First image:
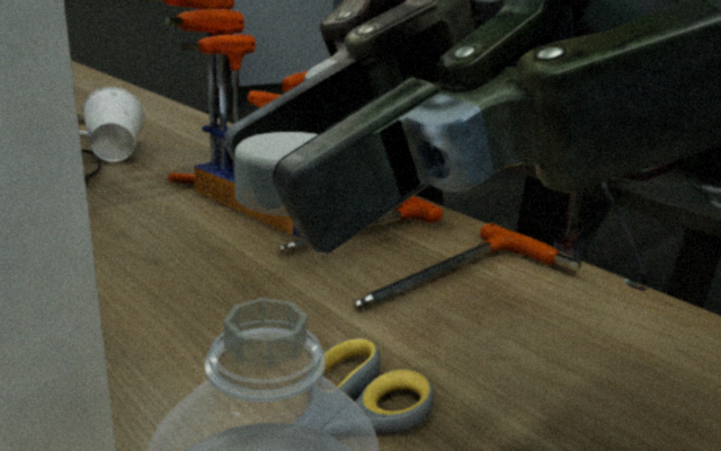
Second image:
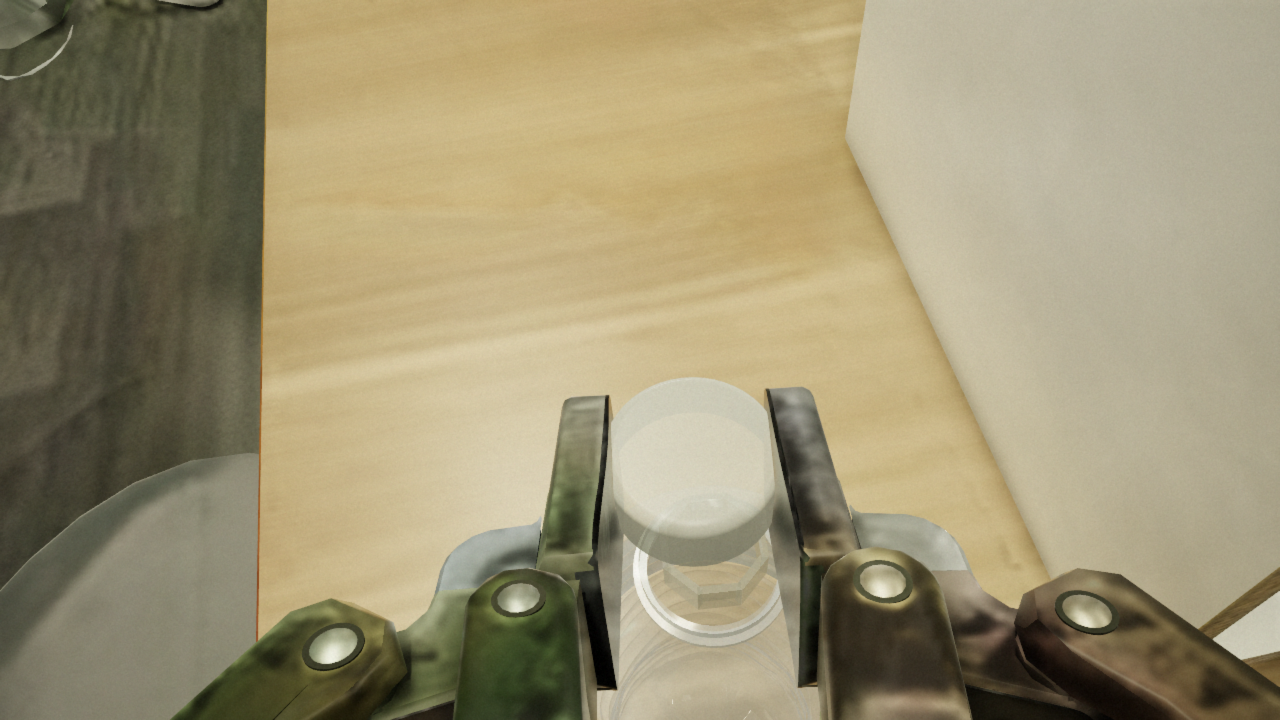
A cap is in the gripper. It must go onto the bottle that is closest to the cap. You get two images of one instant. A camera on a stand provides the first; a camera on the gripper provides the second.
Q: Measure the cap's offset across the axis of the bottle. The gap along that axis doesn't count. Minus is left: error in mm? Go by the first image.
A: 5.8 mm
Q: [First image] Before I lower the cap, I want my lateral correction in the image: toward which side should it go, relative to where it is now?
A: The left.
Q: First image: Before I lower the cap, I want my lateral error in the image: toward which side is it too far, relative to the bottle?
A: The right.
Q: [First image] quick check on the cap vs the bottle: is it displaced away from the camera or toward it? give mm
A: toward the camera, 0.9 mm
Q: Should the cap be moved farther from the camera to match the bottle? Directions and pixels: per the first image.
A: Yes
